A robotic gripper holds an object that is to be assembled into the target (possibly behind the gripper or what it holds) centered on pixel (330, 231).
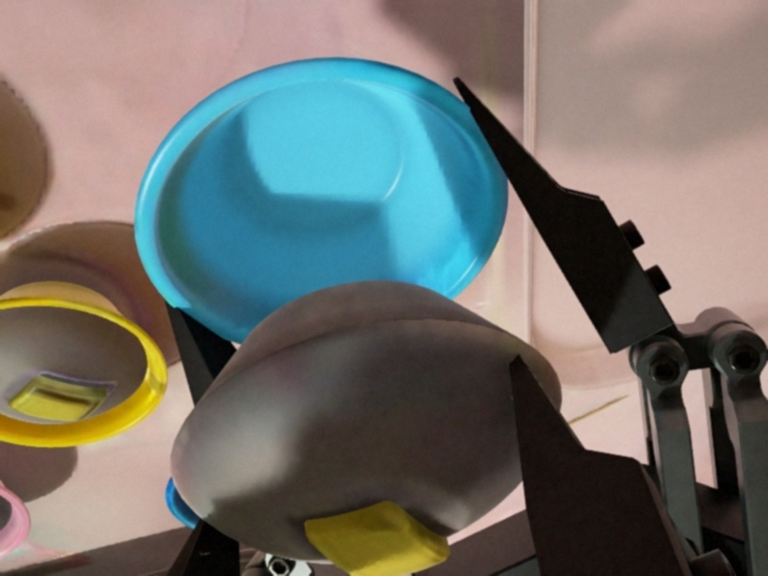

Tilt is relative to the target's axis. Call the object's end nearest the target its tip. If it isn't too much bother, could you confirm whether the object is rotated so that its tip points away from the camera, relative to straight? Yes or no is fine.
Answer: No
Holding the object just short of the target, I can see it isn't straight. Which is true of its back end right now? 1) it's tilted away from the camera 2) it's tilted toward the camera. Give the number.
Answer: 1
